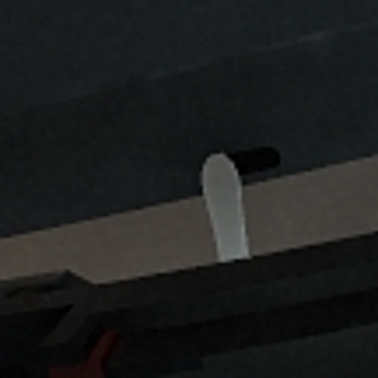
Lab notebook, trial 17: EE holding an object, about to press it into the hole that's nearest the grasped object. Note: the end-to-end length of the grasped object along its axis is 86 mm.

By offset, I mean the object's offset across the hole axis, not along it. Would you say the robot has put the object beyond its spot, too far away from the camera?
No
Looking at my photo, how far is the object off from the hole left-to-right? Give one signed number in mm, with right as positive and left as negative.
-5.7 mm
